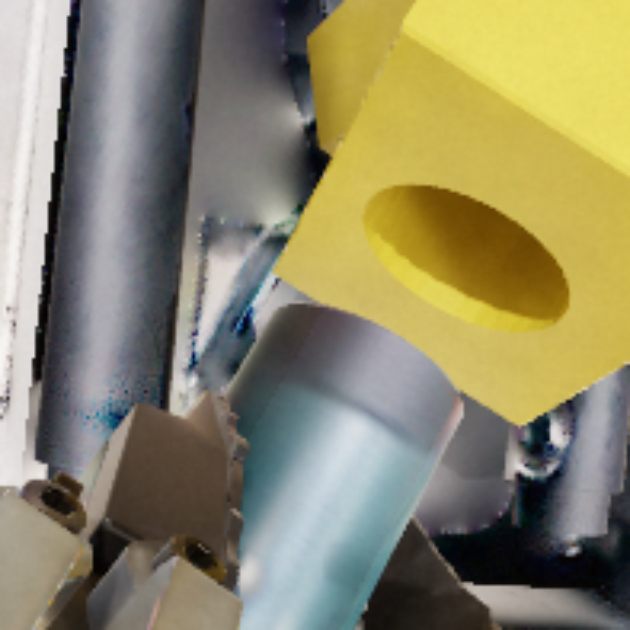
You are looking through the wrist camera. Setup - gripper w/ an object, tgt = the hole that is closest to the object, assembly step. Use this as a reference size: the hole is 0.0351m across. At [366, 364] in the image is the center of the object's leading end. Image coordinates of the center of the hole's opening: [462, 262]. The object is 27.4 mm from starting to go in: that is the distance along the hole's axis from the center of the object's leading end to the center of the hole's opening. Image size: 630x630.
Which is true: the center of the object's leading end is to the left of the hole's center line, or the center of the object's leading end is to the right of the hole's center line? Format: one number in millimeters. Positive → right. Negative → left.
-5
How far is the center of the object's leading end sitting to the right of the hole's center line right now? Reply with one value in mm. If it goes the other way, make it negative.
-5
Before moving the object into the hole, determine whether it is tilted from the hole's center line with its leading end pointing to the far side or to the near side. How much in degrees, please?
1° to the near side
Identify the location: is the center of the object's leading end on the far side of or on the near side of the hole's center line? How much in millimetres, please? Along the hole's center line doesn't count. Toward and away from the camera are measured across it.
11 mm to the near side
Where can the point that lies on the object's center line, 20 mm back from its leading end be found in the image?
[299, 487]
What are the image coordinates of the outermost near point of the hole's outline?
[495, 208]
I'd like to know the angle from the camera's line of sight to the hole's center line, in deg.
61
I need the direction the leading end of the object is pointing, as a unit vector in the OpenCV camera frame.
[0.47, -0.83, 0.29]
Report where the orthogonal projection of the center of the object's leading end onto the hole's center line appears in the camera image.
[382, 405]
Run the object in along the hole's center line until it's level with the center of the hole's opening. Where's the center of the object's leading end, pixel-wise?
[453, 214]
